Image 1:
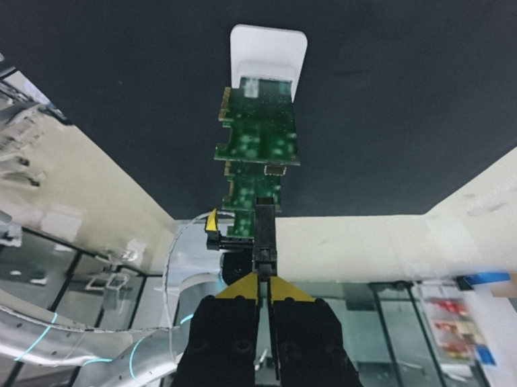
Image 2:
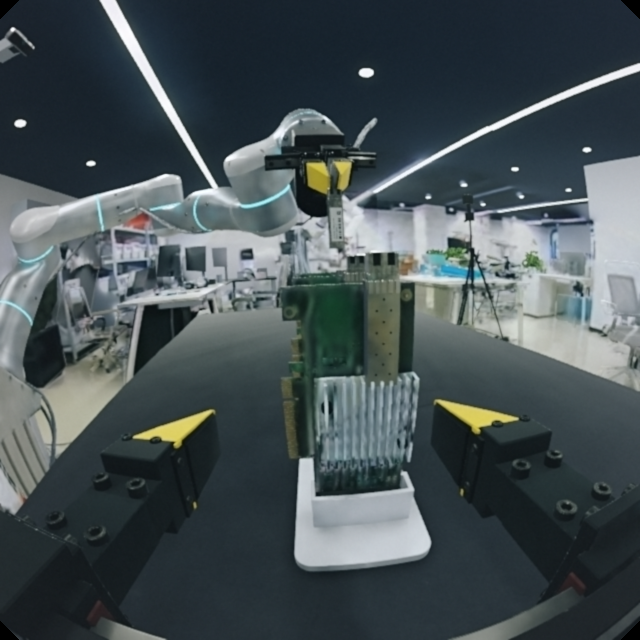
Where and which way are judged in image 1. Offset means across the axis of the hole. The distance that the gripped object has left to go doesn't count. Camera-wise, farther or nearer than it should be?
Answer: Farther
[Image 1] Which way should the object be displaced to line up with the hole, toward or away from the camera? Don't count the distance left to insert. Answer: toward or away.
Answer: toward
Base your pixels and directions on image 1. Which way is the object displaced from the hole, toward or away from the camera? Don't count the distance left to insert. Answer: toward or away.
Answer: away
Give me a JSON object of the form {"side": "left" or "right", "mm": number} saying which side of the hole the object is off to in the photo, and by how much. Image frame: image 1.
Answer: {"side": "left", "mm": 7.5}
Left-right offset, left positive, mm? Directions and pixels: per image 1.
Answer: 7.5 mm
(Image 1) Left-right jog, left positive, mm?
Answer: -7.5 mm
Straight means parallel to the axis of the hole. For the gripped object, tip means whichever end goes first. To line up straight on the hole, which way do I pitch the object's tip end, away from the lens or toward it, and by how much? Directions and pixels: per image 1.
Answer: Toward the lens, 4°
